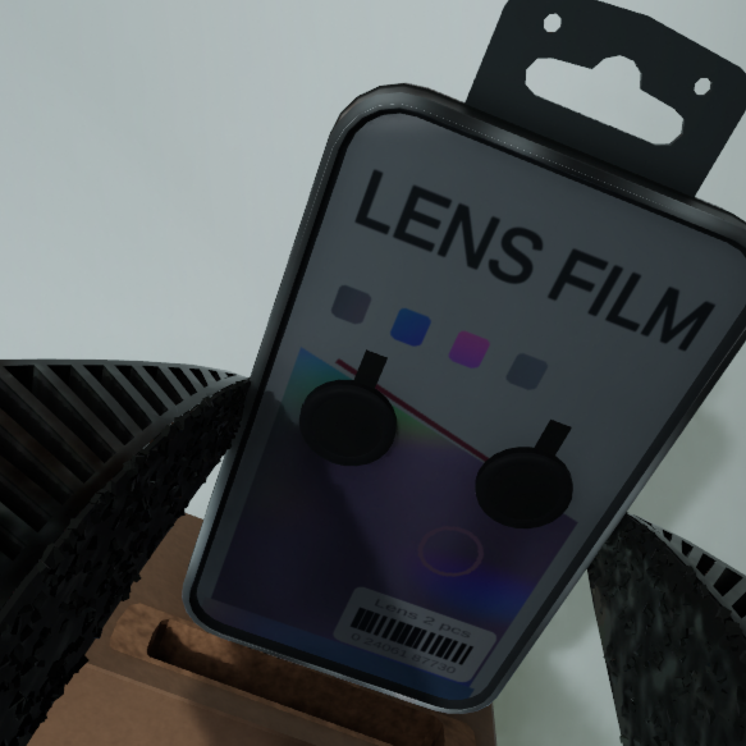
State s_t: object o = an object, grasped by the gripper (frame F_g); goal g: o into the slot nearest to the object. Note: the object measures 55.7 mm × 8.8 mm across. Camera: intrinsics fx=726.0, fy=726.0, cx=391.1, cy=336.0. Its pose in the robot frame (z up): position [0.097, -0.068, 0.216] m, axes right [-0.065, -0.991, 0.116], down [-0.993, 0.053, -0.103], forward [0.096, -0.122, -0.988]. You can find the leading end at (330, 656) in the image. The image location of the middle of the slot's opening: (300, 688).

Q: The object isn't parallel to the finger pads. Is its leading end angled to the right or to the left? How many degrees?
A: 1° left
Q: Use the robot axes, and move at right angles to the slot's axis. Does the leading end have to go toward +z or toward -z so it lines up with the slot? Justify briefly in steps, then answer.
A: Move to the right ≈ -2.3 mm, along [-0.49, -0.86, 0.16]
Move further from the camera ≈ 2.3 mm, along [0.31, -0.35, -0.88]
z: -2.3 × 0.16 + 2.3 × -0.88 = -2.4 mm
Answer: -z
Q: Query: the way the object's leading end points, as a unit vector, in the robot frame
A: [-0.75, 0.33, -0.57]
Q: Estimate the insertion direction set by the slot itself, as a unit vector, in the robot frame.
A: [-0.81, 0.38, -0.44]
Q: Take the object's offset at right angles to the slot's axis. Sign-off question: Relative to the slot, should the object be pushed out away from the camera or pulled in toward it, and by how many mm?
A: Out away from the camera, 2.3 mm
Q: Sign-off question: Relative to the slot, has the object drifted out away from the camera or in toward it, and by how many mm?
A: In toward the camera, 2.3 mm
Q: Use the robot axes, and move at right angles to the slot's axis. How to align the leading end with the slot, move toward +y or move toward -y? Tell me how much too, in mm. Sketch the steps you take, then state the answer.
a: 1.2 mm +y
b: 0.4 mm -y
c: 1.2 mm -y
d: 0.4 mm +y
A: Move to the right ≈ -2.3 mm, along [-0.49, -0.86, 0.16]
Move further from the camera ≈ 2.3 mm, along [0.31, -0.35, -0.88]
y: -2.3 × -0.86 + 2.3 × -0.35 = 1.2 mm
Answer: a
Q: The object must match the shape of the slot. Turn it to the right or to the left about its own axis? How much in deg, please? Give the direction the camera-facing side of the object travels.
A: 1° left
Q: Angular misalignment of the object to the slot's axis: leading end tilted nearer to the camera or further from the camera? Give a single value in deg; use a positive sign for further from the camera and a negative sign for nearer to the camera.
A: 9
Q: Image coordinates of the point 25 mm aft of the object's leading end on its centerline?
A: (379, 557)
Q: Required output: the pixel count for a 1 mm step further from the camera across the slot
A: 4.3
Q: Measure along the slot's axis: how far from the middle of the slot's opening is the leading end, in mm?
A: 11.3 mm
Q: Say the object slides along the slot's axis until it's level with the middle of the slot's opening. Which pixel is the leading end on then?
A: (307, 703)
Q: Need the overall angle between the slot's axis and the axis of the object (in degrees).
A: 9
